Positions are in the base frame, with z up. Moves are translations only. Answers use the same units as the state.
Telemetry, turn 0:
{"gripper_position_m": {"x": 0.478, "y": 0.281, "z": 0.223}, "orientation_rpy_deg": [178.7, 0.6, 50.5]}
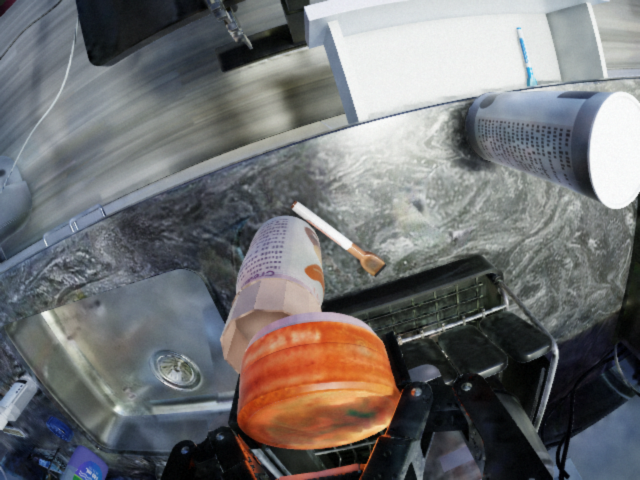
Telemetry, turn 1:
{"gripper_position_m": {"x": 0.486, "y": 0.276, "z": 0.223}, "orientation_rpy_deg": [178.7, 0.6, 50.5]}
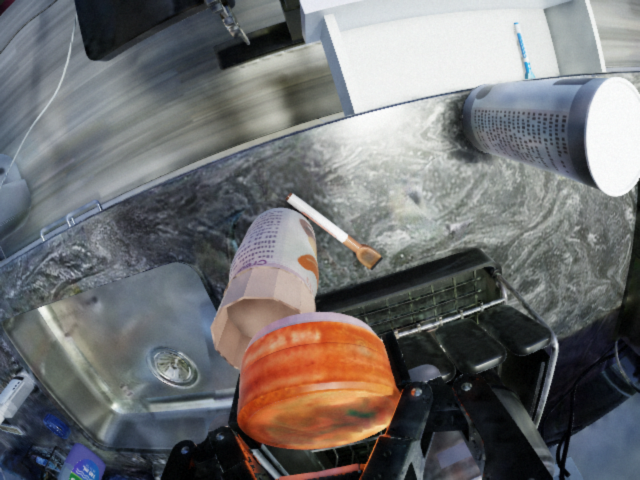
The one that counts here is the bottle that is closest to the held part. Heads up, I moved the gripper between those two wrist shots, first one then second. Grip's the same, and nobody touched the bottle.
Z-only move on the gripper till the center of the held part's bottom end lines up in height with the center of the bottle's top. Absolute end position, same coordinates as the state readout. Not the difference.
{"x": 0.486, "y": 0.276, "z": 0.193}

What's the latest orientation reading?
[178.7, 0.6, 50.5]

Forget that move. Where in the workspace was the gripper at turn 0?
{"x": 0.478, "y": 0.281, "z": 0.223}

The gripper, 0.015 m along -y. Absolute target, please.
{"x": 0.486, "y": 0.261, "z": 0.223}
